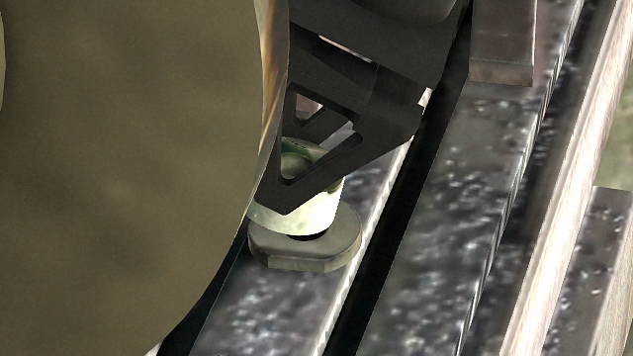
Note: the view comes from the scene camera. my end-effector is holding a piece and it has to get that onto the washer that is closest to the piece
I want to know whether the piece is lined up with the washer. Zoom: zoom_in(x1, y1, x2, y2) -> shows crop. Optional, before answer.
zoom_in(140, 50, 400, 310)
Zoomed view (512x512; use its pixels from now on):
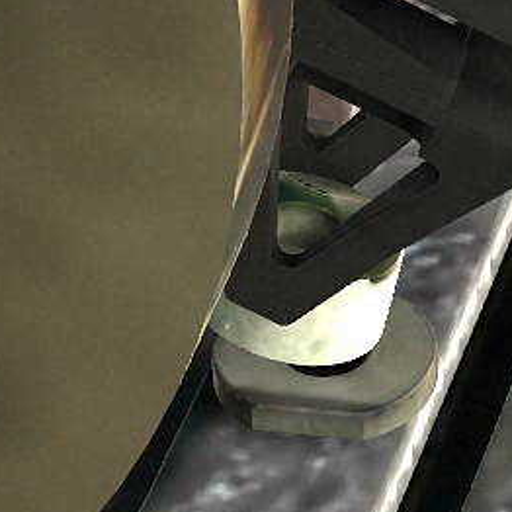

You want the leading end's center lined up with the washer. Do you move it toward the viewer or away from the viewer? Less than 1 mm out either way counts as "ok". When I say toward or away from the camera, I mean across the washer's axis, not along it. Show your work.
Leading end at (286, 308), washer at (324, 348)
Gap along the axis ≈ 8.5 mm
Pushed straight on, it lands at (287, 341)
Its miss has a component of 9.3 px away from the viewer
Scale that way ≈ 3.04 px/mm
Offset = 9.3 / 3.04 = 3.1 mm
Answer: toward

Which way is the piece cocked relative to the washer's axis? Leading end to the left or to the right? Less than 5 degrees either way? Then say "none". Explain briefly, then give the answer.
Leading end at (286, 308)
20 mm back along its center line: (307, 228)
If it were straight, that would be at (282, 230)
The difference has a component of 24.9 px to the right
At about 4.97 px/mm, that's 24.9 / 4.97 = 5.0 mm
Its rear end leans asin(5.0 / 20) = 14° that way, so its leading end points to the left
Answer: left

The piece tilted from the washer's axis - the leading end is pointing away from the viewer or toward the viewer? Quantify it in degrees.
toward, 4 degrees
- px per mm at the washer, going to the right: 4.9
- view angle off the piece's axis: 57 degrees
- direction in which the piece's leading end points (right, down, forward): [-0.22, 0.82, 0.54]
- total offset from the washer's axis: 8.1 mm
